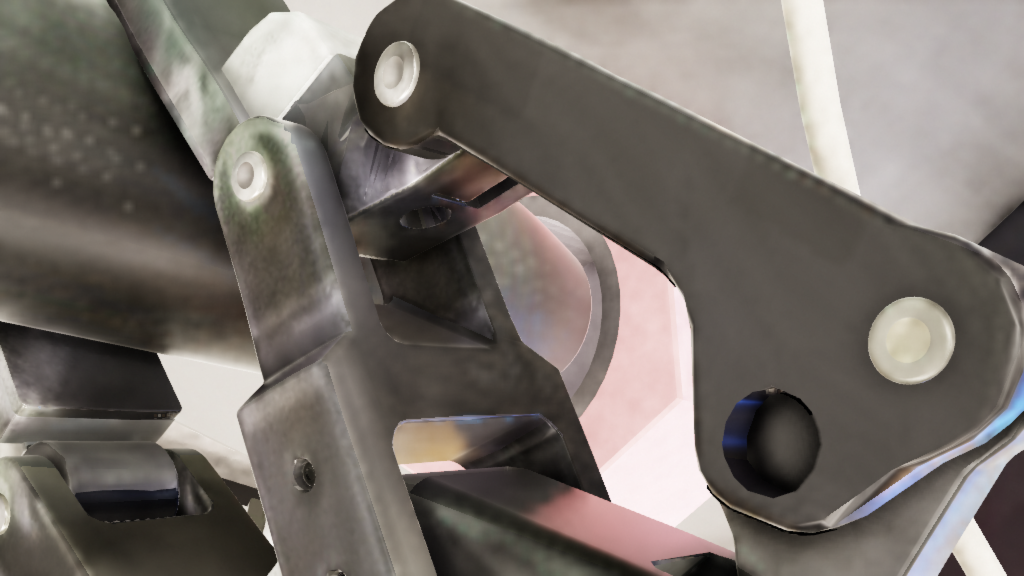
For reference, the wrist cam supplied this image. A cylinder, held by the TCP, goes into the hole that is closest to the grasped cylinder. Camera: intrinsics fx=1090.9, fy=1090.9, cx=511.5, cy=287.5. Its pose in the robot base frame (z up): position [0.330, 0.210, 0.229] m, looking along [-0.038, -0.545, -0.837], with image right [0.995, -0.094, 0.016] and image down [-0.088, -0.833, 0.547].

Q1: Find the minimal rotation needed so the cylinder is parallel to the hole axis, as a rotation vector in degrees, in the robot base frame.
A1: [1, 0, 1]
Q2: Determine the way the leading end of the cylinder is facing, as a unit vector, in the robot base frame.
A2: [0.61, -0.64, -0.47]
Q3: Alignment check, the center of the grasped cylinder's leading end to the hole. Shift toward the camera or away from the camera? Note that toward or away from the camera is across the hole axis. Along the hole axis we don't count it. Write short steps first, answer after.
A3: Leading end at (539, 316), hole at (513, 323)
Gap along the axis ≈ 4.3 mm
Pushed straight in, it lands at (555, 321)
Its miss has a component of 39.9 px toward the camera
Scale that way ≈ 4.09 px/mm
Offset = 39.9 / 4.09 = 9.8 mm
Answer: Away
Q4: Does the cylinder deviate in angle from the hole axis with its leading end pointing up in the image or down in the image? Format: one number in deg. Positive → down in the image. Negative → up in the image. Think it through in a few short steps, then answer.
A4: Leading end at (539, 316)
50 mm back along its center line: (315, 245)
If it were straight, that would be at (314, 250)
The difference has a component of 5.6 px up in the image
At about 7.02 px/mm, that's 5.6 / 7.02 = 0.8 mm
Its back end leans asin(0.8 / 50) = 1° that way, so its leading end points down in the image
Answer: 1
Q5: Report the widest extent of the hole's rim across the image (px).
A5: 223 px
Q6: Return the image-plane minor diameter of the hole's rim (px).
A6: 162 px
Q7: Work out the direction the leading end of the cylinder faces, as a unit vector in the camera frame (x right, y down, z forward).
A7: [0.66, 0.22, 0.72]
